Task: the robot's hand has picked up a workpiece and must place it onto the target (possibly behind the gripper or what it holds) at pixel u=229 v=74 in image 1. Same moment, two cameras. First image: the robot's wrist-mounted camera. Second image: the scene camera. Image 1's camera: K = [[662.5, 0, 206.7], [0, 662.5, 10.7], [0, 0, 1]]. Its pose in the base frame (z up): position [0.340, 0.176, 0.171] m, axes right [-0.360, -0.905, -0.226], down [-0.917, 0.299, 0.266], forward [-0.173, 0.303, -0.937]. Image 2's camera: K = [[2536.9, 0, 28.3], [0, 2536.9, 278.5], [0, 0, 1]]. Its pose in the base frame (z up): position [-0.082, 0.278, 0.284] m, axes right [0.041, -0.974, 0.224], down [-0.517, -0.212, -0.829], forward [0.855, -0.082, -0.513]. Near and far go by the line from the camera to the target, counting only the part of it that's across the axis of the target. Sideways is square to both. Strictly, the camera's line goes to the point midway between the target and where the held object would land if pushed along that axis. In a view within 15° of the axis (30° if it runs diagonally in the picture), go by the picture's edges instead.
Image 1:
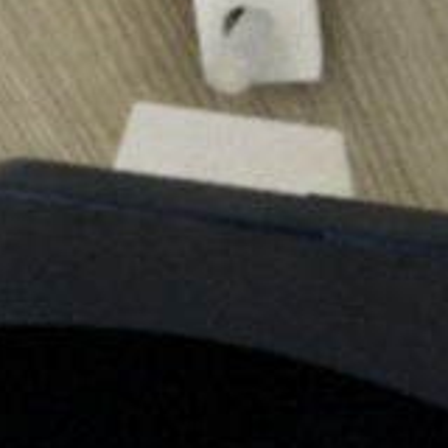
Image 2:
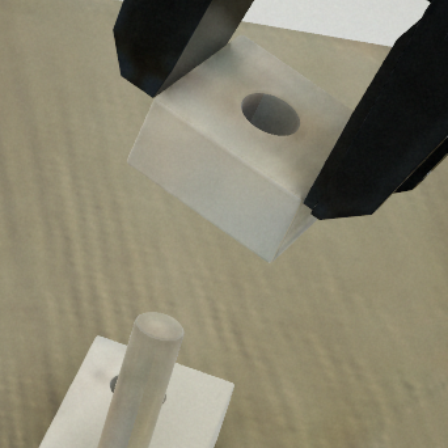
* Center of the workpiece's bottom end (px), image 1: (225, 194)
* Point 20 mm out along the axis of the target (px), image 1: (206, 115)
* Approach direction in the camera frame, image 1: [0.23, -0.27, 0.94]
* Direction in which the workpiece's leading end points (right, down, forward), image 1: [0.07, -0.41, 0.91]
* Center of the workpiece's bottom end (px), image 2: (238, 178)
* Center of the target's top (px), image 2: (160, 324)
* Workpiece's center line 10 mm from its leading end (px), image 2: (259, 135)
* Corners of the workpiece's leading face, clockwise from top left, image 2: (123, 163), (209, 95), (350, 192), (269, 266)
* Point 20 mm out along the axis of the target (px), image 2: (188, 231)
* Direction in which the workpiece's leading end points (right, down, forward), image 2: [-0.30, 0.69, 0.66]
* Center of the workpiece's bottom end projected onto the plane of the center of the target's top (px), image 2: (184, 351)
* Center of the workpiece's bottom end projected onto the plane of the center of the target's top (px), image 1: (261, 100)

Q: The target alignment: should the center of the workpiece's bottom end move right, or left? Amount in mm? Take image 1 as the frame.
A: 8.0 mm left

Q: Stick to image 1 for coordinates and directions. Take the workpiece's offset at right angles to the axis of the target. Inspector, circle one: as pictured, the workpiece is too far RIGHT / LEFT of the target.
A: Right

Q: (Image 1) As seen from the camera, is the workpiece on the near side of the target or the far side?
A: far

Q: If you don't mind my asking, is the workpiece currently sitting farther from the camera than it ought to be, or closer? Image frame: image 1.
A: farther

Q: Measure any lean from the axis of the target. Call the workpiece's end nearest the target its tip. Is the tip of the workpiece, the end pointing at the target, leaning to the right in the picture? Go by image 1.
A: No

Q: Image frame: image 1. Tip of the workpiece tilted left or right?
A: Left

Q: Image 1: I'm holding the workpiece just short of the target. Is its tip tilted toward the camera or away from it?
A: Toward the camera.
